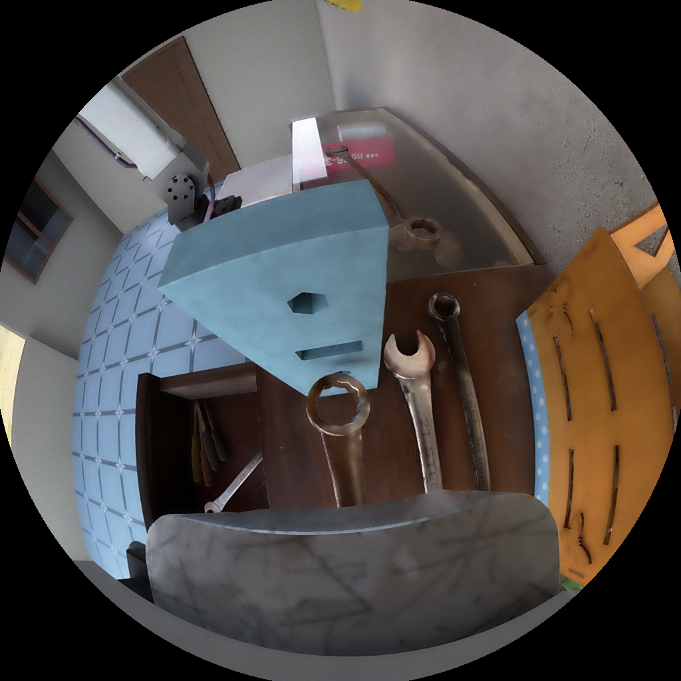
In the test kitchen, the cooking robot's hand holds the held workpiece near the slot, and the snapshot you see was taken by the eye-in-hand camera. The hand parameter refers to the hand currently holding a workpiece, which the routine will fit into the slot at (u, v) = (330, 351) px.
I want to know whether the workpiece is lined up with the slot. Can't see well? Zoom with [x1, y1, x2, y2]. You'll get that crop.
[220, 340, 460, 580]
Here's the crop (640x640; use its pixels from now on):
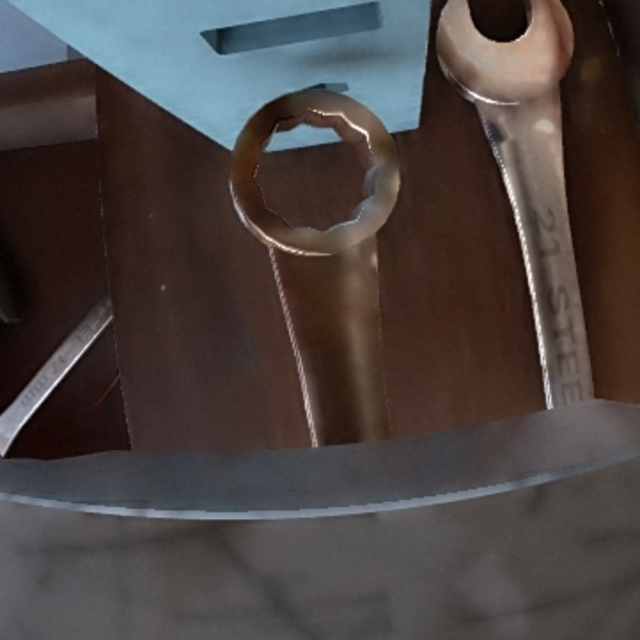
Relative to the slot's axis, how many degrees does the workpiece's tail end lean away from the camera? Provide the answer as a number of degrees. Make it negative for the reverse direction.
0
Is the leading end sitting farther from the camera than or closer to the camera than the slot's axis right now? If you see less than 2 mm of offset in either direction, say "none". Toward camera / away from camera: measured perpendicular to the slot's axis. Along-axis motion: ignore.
Farther
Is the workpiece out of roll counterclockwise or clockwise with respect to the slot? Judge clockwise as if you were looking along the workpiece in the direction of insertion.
Clockwise
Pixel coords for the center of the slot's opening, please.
(294, 30)
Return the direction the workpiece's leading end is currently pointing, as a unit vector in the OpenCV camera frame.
[-0.14, -0.91, 0.40]
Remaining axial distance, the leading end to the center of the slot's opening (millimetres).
7.6 mm
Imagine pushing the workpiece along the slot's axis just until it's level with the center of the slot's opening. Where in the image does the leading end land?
(297, 57)
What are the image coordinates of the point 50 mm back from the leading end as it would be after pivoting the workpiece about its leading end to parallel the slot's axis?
(339, 367)
